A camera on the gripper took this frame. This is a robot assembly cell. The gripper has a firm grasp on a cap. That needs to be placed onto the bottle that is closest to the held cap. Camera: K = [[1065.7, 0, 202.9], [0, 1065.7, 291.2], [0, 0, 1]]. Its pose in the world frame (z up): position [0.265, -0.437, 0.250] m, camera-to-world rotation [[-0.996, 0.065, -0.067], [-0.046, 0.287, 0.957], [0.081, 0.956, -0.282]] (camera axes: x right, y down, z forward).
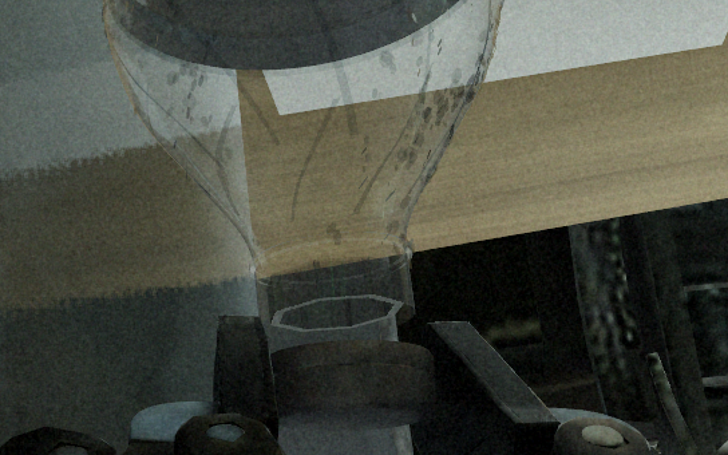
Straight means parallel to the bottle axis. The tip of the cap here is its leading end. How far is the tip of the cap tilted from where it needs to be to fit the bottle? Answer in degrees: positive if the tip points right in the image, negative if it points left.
+3.8°
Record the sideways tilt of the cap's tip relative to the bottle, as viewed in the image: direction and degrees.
Right, 3.8°
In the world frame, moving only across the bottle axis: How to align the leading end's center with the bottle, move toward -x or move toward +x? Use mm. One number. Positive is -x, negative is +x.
-1
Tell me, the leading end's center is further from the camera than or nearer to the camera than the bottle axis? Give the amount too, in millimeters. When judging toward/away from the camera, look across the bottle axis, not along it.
2 mm further
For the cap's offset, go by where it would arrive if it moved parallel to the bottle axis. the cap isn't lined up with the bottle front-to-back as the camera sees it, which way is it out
back, away from the camera
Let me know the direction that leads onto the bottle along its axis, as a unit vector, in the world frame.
[0.00, 0.00, -1.00]
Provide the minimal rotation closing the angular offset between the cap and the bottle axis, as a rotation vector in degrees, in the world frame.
[1, -4, 0]
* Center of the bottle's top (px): [336, 314]
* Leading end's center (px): [346, 358]
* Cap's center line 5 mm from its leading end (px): [348, 390]
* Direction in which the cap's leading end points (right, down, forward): [-0.02, -0.96, 0.27]
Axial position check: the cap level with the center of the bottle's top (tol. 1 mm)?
No
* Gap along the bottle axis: 7 mm
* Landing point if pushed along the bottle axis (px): [341, 317]
